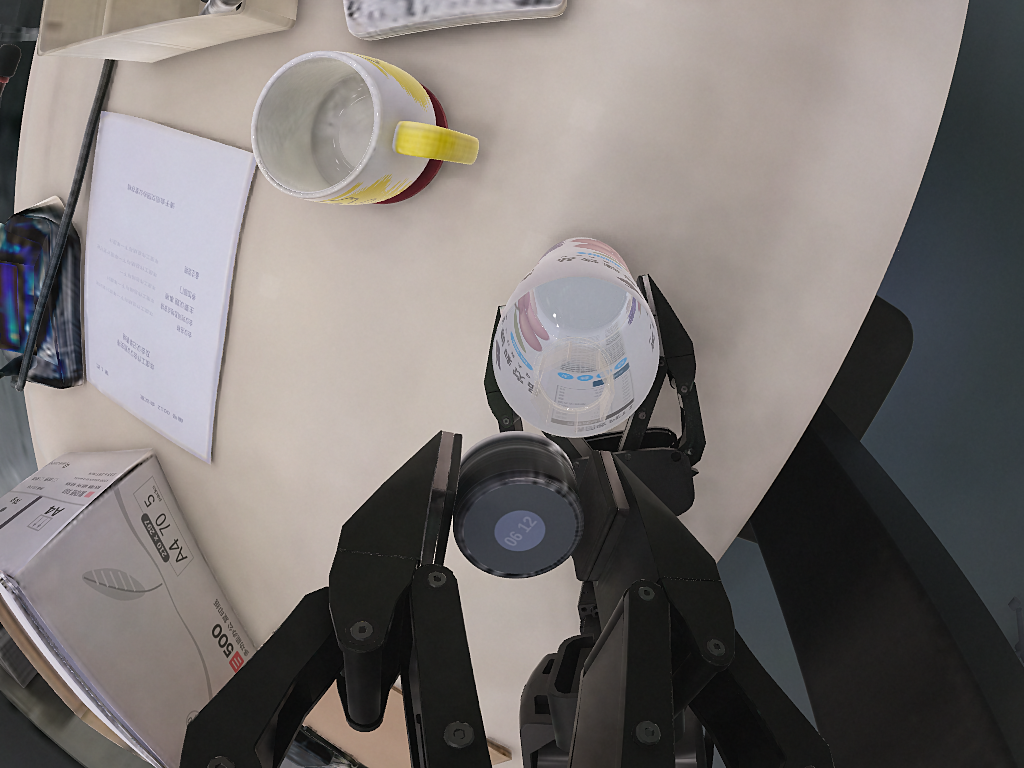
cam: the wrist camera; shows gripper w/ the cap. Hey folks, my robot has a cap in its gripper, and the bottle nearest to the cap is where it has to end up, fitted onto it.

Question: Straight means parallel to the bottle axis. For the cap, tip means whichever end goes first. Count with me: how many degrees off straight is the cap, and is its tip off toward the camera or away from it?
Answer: 5 degrees, away from the camera.
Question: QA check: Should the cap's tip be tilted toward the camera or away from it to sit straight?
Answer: The tip should be tilted 5° toward the camera.
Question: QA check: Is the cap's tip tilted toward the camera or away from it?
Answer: The tip is tilted 5° away from the camera.
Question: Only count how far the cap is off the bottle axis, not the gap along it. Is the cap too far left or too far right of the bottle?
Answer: left
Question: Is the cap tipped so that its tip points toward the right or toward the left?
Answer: Its tip points toward the left.
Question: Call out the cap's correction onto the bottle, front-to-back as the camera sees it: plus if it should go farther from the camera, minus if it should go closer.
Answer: -11.9 mm
